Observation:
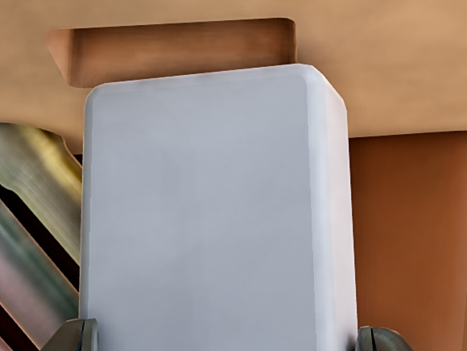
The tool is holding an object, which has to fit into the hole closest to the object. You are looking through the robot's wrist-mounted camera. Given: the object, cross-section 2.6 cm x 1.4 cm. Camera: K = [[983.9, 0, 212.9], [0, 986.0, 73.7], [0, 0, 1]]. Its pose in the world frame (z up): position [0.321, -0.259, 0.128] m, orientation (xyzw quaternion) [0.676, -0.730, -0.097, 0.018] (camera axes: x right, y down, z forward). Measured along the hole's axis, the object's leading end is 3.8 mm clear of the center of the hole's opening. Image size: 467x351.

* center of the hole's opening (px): [174, 55]
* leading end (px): [217, 86]
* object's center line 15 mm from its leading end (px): [218, 226]
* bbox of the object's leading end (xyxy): [81, 57, 345, 111]
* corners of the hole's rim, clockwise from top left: [38, 30], [295, 16], [297, 77], [69, 89]
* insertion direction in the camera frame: [-0.01, -0.90, 0.43]
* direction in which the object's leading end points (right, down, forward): [-0.01, -0.96, 0.28]
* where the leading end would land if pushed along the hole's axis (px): [216, 55]
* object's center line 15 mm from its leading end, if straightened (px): [218, 221]
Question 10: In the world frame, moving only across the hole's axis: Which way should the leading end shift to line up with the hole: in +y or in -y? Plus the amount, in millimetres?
4.5 mm +y
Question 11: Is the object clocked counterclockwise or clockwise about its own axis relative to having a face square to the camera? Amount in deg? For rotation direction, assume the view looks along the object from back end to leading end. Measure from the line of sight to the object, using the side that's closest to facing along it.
18 degrees counterclockwise
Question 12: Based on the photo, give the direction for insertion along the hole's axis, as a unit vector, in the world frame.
[0.82, 0.00, -0.57]
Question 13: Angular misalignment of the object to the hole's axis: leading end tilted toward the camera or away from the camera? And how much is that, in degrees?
9 degrees toward
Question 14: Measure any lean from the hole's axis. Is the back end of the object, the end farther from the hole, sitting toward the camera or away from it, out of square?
Away from it
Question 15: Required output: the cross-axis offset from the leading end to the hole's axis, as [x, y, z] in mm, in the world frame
[0.4, 4.5, 0.6]
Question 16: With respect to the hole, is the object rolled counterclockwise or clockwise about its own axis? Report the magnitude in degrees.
13 degrees counterclockwise
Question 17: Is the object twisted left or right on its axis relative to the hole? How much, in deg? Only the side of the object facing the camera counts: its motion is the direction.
13 degrees left
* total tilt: 9 degrees
